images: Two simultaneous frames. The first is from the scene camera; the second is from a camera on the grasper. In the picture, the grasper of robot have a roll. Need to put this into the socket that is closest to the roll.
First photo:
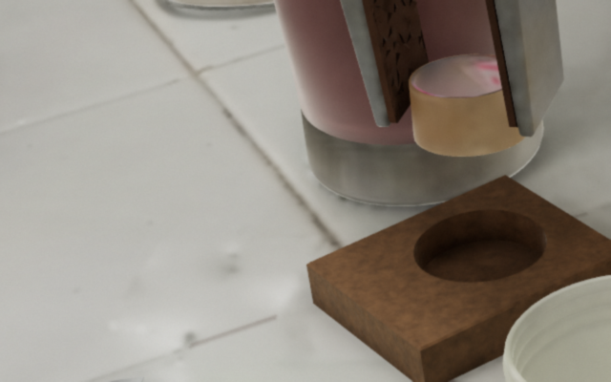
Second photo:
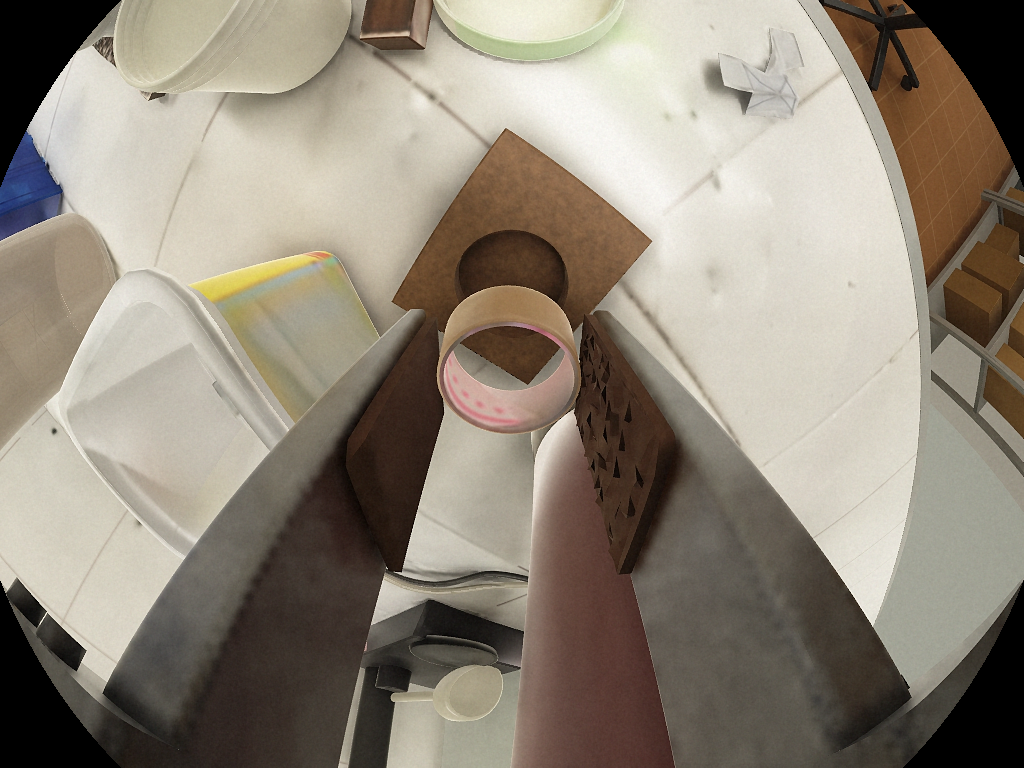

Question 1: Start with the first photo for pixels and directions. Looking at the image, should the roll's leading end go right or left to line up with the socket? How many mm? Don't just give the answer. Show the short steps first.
Leading end at [473, 131], socket at [481, 245]
Gap along the axis ≈ 33.4 mm
Pushed straight in, it lands at [487, 236]
Its miss has a component of 7.2 px right
Scale that way ≈ 3.66 px/mm
Offset = 7.2 / 3.66 = 2.0 mm
So: left, 2.0 mm
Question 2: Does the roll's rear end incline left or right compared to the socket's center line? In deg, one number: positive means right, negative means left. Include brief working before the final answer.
Leading end at [473, 131]
10 mm back along its center line: [469, 97]
If it were straight, that would be at [469, 98]
The difference has a component of 0.8 px right
At about 3.78 px/mm, that's 0.8 / 3.78 = 0.2 mm
Its rear end leans asin(0.2 / 10) = 1° that way, so its leading end points left
So: 1
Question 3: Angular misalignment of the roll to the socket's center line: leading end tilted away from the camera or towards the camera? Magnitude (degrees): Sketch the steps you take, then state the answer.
Leading end at [473, 131]
10 mm back along its center line: [469, 97]
If it were straight, that would be at [469, 98]
The difference has a component of 1.2 px away from the camera
At about 1.76 px/mm, that's 1.2 / 1.76 = 0.7 mm
Its rear end leans asin(0.7 / 10) = 4° that way, so its leading end points towards the camera
So: towards, 4°
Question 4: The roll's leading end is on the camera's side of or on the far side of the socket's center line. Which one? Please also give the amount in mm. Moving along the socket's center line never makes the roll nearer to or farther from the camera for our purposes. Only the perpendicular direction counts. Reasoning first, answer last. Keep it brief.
The first photo: leading end at [473, 131], socket at [481, 245]
The second photo: leading end at [508, 345], socket at [511, 286]
Let g be the gap along the axis, d the offset away from the first photo's camera, and s the offset to the right in the first photo
s ≈ 2.0 mm
In the first photo it looks 30.5 mm out along the axis: 0.85 g + 0.52 d = 30.5
In the second photo it looks 14.4 mm out along the axis: 0.31 g + 0.86 d + 0.41 s = 14.4
Solving: g = 33.6 mm, d = 3.7 mm
So: far side, 3.7 mm
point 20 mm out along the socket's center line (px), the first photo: [472, 182]
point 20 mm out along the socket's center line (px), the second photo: [510, 309]
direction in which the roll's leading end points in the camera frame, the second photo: [0.00, -0.60, 0.80]
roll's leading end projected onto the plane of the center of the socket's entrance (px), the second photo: [510, 299]
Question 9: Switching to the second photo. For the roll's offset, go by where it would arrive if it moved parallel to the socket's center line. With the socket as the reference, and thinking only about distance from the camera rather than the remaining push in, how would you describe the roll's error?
Further from the camera than the target
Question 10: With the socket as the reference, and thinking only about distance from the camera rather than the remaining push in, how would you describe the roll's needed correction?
Closer to the camera
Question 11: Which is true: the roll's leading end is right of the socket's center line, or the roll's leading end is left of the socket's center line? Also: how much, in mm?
left, 0.1 mm
